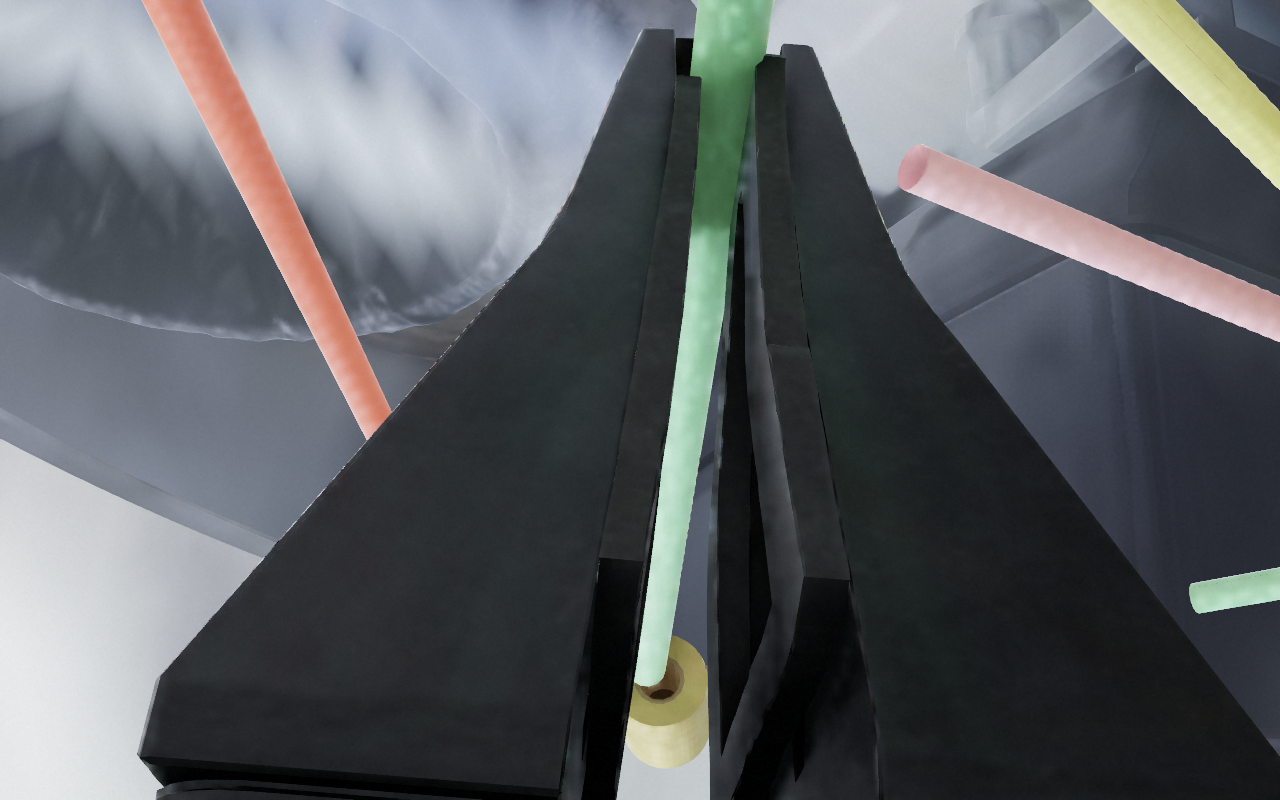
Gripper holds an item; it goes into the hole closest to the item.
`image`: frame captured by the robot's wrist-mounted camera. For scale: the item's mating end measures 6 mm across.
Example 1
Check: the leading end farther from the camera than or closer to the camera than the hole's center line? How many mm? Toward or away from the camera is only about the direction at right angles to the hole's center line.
farther, 1 mm
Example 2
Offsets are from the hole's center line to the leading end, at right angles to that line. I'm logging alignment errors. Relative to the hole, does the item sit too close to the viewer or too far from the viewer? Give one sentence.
It sits too far from the viewer.
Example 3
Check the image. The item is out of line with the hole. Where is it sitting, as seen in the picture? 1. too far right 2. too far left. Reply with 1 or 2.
2
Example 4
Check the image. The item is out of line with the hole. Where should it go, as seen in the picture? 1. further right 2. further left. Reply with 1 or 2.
1
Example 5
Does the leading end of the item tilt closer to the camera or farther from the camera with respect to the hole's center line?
closer
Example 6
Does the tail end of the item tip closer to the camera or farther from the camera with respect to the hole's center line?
farther
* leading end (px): (646, 668)
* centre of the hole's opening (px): (659, 679)
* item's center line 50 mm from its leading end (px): (666, 521)
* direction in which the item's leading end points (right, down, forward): [-0.05, 0.53, 0.85]
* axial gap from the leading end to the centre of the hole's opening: 5 mm
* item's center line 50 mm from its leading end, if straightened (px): (625, 553)
